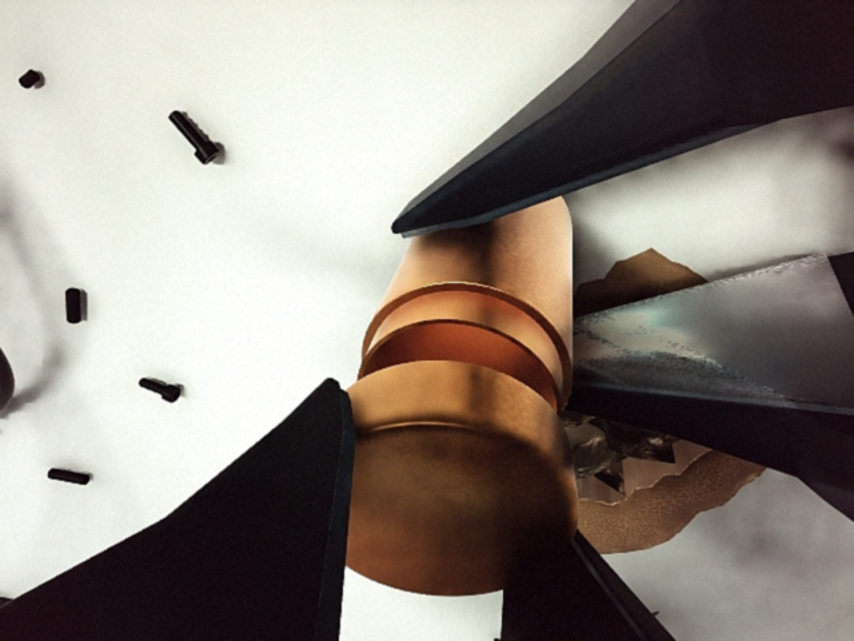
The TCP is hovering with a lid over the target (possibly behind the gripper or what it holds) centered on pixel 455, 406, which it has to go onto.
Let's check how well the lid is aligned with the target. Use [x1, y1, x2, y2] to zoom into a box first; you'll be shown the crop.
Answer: [190, 191, 640, 641]
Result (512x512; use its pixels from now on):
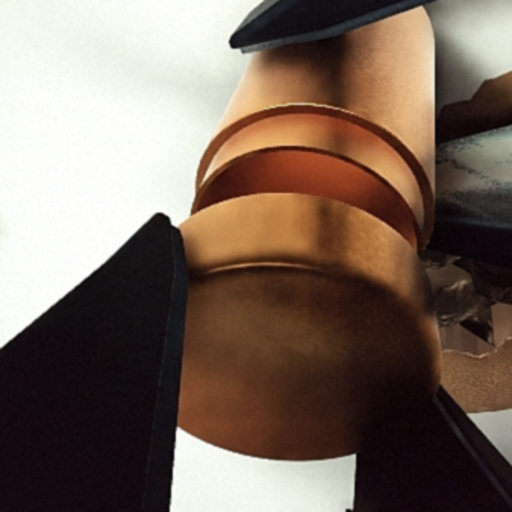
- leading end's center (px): [287, 302]
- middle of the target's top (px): [302, 245]
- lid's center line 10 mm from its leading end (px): [282, 374]
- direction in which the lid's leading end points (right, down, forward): [0.08, -0.57, 0.82]
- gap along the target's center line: 10.0 mm
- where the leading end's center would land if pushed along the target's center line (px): [301, 246]
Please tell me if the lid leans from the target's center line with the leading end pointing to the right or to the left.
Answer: left
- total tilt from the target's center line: 7°
